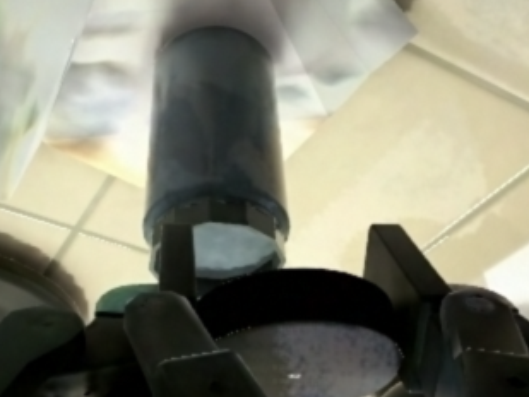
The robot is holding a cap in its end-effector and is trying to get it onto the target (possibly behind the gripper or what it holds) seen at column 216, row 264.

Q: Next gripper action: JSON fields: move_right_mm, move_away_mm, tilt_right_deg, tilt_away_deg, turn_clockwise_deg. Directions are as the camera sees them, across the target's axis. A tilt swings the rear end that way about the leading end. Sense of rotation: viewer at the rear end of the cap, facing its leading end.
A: {"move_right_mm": -16.7, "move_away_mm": 27.3, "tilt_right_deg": -1, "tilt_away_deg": -3, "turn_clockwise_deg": 0}
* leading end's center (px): [288, 321]
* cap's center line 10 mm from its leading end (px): [293, 364]
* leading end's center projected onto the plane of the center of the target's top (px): [277, 198]
